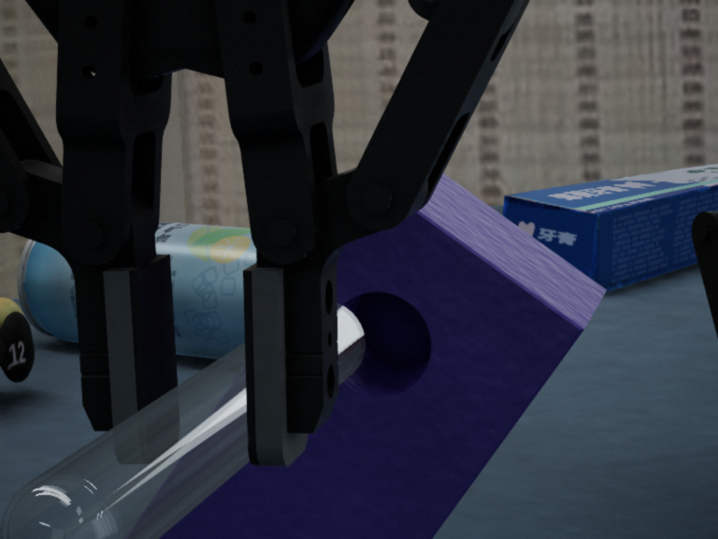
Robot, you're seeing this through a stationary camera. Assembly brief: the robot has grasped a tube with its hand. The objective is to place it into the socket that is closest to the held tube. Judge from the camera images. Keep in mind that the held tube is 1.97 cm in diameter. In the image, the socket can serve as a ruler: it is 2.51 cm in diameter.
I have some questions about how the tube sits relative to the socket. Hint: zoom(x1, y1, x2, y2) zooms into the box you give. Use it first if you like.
zoom(220, 210, 510, 500)
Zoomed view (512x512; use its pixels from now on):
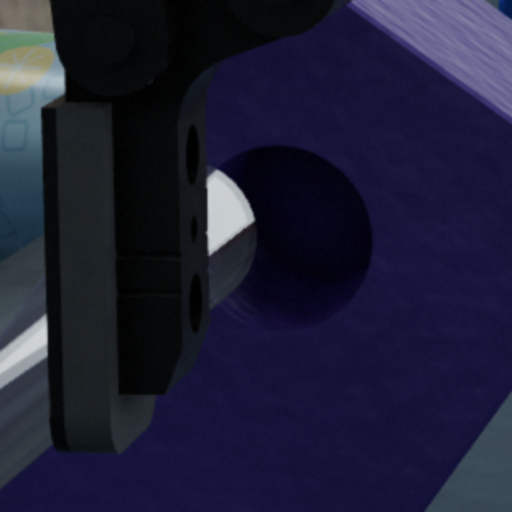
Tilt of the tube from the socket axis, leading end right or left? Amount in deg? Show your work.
Leading end at (183, 233)
50 mm back along its center line: (93, 301)
If it were straight, that would be at (95, 312)
The difference has a component of 2.5 px left
At about 8.19 px/mm, that's 2.5 / 8.19 = 0.3 mm
Its back end leans asin(0.3 / 50) = 0° that way
Answer: 0°
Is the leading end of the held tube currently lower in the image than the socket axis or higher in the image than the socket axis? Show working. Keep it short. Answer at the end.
Leading end at (183, 233), socket at (279, 238)
Gap along the axis ≈ 13.4 mm
Pushed straight in, it lands at (204, 215)
Its miss has a component of 20.8 px toward the top of the picture
Scale that way ≈ 7.4 px/mm
Offset = 20.8 / 7.4 = 2.8 mm
Answer: Higher
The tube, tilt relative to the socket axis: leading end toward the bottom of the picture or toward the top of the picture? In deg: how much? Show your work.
Leading end at (183, 233)
50 mm back along its center line: (93, 301)
If it were straight, that would be at (95, 312)
The difference has a component of 11.7 px toward the top of the picture
At about 8.25 px/mm, that's 11.7 / 8.25 = 1.4 mm
Its back end leans asin(1.4 / 50) = 2° that way, so its leading end points toward the bottom of the picture
Answer: Down, 2°
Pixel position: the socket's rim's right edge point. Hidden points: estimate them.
(372, 242)
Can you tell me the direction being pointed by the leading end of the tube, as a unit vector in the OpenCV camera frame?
[0.20, -0.13, 0.97]
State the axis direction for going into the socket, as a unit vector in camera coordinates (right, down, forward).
[0.19, -0.16, 0.97]
